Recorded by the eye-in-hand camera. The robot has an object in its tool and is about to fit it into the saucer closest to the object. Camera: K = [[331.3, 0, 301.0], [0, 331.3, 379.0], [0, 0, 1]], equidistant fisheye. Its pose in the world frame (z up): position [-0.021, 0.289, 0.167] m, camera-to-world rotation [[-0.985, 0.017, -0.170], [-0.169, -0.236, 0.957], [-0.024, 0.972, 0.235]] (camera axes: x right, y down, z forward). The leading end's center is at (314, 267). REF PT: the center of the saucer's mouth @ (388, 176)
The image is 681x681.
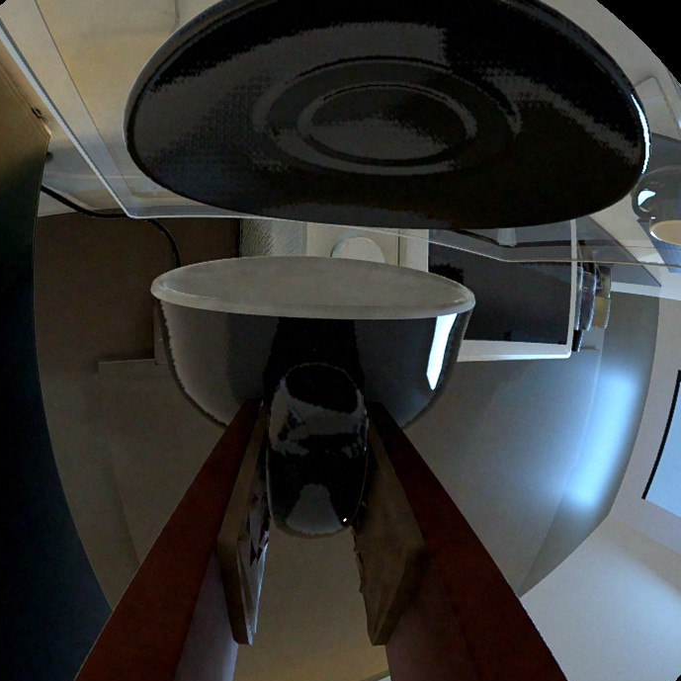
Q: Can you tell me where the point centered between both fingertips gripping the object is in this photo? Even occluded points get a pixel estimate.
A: (312, 453)
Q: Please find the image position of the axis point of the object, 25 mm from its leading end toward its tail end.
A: (311, 336)
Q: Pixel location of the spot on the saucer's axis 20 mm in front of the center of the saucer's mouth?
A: (389, 236)
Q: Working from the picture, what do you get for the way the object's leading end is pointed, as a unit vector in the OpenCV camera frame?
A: [0.03, -0.90, -0.43]
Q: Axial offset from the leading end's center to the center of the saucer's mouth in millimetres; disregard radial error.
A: 29.8 mm
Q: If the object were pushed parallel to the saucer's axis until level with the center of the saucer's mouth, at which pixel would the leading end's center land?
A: (315, 184)
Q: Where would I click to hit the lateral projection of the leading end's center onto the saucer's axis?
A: (388, 267)
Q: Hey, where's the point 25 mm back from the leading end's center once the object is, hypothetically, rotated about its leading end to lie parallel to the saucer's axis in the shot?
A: (312, 340)
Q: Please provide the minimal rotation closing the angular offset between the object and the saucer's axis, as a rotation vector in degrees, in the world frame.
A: [12, 2, 0]
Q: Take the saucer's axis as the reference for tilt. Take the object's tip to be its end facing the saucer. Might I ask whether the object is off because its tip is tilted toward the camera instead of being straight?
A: Yes
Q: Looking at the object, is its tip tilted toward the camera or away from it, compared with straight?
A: toward
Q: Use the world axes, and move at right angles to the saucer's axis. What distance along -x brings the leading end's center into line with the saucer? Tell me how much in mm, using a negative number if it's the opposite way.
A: 19.7
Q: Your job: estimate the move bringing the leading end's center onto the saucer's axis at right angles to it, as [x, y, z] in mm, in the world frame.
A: [-19.7, -16.8, 0.0]
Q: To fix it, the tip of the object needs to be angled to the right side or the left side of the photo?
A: It needs to be angled to the left side.
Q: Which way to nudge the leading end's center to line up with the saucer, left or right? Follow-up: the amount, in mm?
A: 23.9 mm right
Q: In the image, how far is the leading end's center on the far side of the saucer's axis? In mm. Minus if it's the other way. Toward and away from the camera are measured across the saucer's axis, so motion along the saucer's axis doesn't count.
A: 10.0
